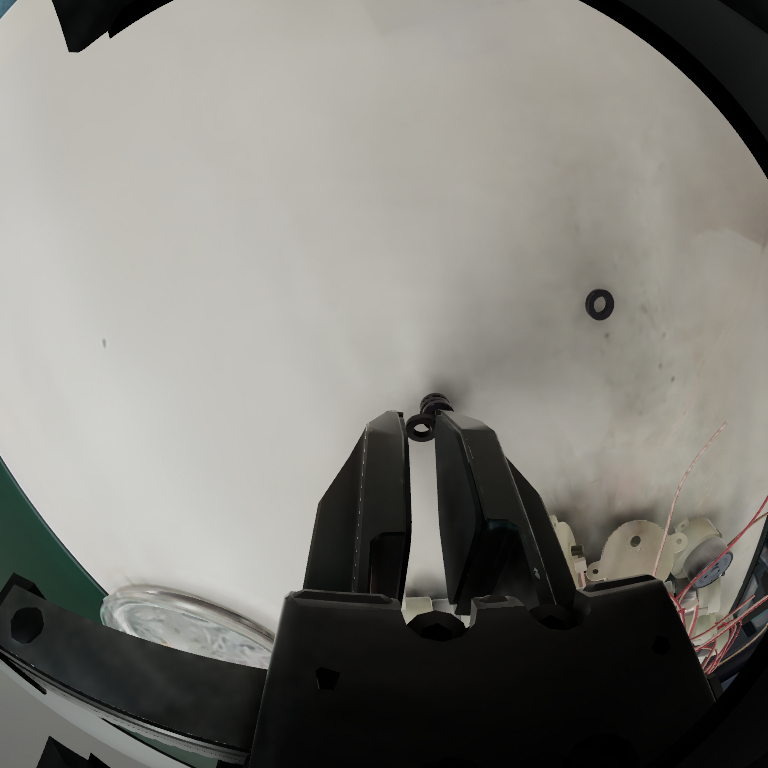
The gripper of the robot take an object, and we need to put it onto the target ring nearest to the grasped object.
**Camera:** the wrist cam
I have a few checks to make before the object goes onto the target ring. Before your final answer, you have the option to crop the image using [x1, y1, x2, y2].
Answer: [360, 350, 480, 470]
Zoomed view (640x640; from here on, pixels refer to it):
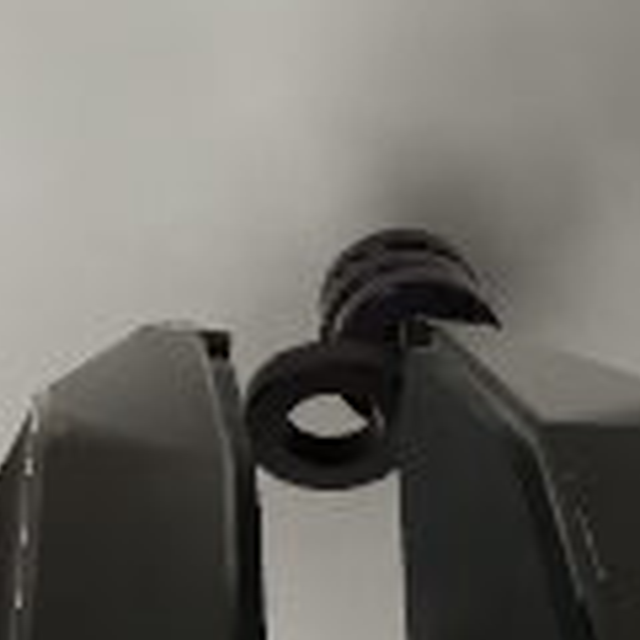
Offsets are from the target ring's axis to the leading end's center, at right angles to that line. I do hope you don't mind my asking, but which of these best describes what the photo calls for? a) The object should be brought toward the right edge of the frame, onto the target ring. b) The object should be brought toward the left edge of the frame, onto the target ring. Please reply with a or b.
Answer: a
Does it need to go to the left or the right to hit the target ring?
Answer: right
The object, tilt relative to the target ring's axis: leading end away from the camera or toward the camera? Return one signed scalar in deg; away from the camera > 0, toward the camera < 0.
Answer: -15
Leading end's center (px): (331, 402)
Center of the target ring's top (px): (420, 362)
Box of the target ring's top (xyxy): [332, 282, 508, 438]
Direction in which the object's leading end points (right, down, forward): [0.03, -0.62, 0.79]
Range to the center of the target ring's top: 11.4 cm
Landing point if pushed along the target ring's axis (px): (327, 373)
